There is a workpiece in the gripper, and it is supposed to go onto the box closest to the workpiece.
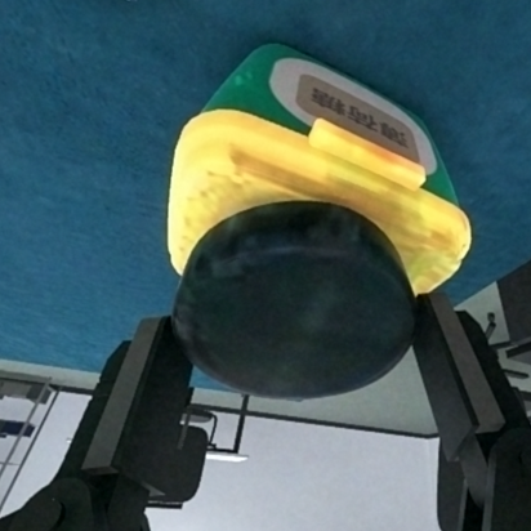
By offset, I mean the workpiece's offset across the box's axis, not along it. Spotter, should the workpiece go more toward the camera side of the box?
No
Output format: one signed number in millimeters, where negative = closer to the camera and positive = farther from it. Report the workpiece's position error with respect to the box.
-3.1
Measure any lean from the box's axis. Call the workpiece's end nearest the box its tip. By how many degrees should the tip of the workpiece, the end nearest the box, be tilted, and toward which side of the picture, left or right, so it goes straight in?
7° to the right
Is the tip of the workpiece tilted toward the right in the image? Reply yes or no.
no
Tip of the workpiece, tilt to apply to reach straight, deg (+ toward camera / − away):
15°
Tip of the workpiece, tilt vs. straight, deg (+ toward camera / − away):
-15°
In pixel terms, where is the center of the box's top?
(309, 270)
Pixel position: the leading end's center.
(301, 301)
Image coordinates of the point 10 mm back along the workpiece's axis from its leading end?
(302, 327)
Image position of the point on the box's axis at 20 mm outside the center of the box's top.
(302, 326)
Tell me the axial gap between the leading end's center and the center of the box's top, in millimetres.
13.2
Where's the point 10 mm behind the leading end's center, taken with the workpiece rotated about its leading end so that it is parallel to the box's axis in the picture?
(297, 332)
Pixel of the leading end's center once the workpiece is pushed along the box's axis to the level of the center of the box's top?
(306, 264)
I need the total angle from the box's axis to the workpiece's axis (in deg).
17
